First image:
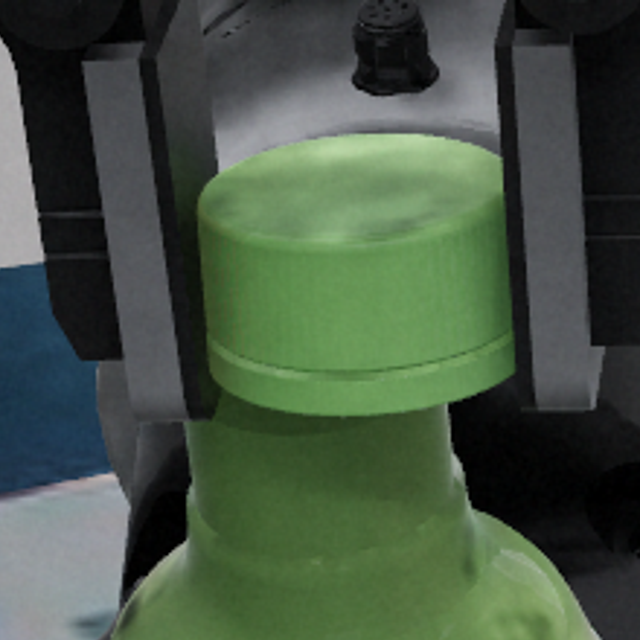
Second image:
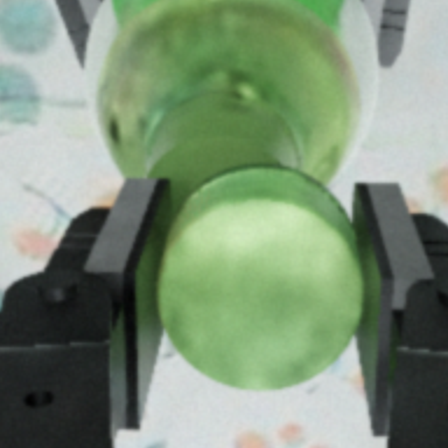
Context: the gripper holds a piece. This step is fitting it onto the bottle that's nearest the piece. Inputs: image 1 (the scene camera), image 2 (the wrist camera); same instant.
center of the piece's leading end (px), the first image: (372, 354)
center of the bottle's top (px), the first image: (310, 361)
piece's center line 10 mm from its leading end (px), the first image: (363, 253)
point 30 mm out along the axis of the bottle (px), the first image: (274, 83)
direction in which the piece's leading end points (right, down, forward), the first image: [0.04, 0.89, 0.44]
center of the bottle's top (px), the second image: (218, 207)
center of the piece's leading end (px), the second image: (261, 255)
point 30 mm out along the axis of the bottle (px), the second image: (206, 317)
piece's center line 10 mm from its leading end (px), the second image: (260, 279)
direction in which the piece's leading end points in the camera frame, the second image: [0.01, -0.21, 0.98]
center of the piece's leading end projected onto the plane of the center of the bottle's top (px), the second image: (261, 240)
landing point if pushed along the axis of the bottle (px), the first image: (376, 394)

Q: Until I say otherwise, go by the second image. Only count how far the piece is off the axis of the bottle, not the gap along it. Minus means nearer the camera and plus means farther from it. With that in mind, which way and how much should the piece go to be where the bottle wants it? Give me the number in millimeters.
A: -5.5 mm

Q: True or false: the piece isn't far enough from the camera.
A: False

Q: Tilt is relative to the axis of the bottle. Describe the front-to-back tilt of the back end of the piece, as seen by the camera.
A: Leaning toward the camera

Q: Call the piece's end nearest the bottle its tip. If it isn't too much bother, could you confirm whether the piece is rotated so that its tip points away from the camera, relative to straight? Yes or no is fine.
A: Yes

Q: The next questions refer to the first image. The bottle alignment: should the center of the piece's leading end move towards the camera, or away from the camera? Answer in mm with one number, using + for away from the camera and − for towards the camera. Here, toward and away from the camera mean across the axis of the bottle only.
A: 7.1
